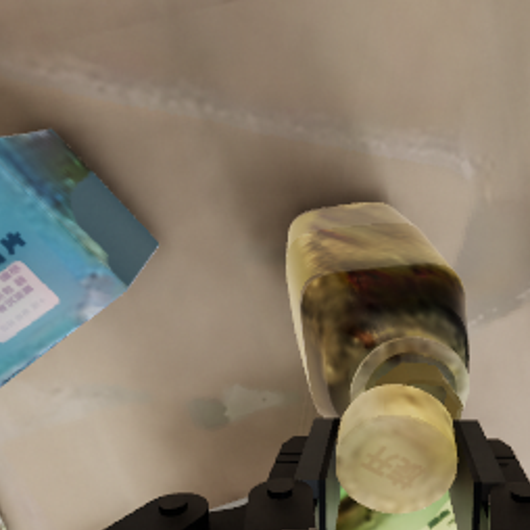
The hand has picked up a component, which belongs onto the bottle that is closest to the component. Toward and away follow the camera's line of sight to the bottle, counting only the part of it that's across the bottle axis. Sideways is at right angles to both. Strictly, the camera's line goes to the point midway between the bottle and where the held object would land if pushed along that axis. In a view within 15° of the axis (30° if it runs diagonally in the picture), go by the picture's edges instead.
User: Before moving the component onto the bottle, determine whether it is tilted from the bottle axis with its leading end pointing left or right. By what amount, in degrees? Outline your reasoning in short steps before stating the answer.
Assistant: Leading end at x=395, y=432
10 mm back along its center line: x=397, y=455
If it were straight, that would be at x=404, y=454
The difference has a component of 6.0 px left
At about 4.07 px/mm, that's 6.0 / 4.07 = 1.5 mm
Its back end leans asin(1.5 / 10) = 9° that way, so its leading end points right
Answer: Right, 9°
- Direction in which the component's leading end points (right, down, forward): [-0.01, -0.36, 0.93]
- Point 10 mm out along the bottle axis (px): x=429, y=438
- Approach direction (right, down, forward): [-0.16, -0.35, 0.92]
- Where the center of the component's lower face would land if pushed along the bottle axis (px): x=391, y=421
